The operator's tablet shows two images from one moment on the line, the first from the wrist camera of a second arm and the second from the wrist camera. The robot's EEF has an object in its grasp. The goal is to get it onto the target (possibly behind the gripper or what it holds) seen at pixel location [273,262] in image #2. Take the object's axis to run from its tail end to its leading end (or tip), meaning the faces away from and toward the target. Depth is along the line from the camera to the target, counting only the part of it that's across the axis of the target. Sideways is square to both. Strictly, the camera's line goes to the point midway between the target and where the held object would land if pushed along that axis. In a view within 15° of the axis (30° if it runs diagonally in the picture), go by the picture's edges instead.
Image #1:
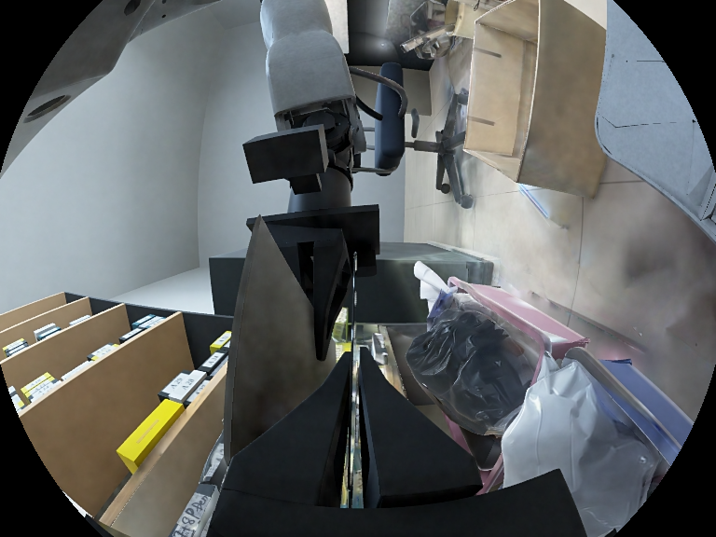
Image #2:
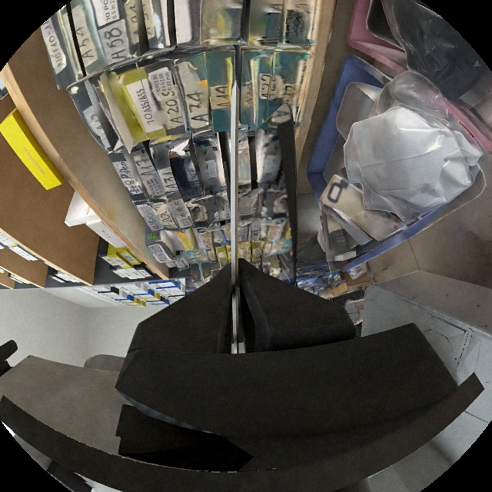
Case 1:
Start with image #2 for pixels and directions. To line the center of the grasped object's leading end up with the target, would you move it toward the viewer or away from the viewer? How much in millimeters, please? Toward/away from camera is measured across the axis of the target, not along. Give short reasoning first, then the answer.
Image #2: leading end at [236, 277], target at [273, 262]
Image #1: leading end at [313, 370], target at [353, 387]
Let g be the gap along the axis, d the offset away from image #2's camera, and s the offset downward in image #2
s ≈ 6.0 mm
In image #2 it looks 23.7 mm out along the axis: 0.98 g + 0.2 d = 23.7
In image #1 it looks -9.5 mm across the axis (down is positive): 0.82 d - 0.57 s = -9.5
Solving: g = 25.7 mm, d = -7.4 mm
Final answer: Away, 7.4 mm

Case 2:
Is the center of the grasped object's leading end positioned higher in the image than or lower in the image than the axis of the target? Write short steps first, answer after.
Leading end at [236, 277], target at [273, 262]
Gap along the axis ≈ 25.7 mm
Pushed straight on, it lands at [276, 271]
Its miss has a component of 9.2 px toward the bottom of the picture
Scale that way ≈ 1.53 px/mm
Offset = 9.2 / 1.53 = 6.0 mm
Final answer: Lower

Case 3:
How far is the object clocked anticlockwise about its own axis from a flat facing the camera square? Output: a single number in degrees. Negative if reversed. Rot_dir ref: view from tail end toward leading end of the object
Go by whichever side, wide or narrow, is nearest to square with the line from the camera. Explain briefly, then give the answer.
Across its leading end, its midline runs from [237, 114] to [238, 366]
Square to the camera, that would run from [235, 146] to [240, 408]
So it's rolled about 31° clockwise
Final answer: -31

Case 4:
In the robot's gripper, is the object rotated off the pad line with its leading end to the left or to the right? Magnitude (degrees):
Hard to tell from this view: probably between 77° right and 126° right. I'd look again from closer, or from another side.

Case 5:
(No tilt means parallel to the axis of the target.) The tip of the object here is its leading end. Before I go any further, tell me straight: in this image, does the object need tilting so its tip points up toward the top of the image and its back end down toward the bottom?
Yes

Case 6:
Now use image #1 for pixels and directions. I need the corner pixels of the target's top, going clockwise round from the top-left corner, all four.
[354, 240], [355, 353], [353, 437], [348, 500]

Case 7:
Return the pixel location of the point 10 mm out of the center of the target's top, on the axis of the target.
[337, 386]

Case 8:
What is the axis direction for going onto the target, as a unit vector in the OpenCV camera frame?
[1.00, 0.02, 0.00]

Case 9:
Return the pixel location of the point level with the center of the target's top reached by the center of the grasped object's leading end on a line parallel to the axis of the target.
[353, 372]

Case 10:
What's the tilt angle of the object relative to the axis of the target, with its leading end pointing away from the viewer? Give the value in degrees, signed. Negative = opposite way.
-5
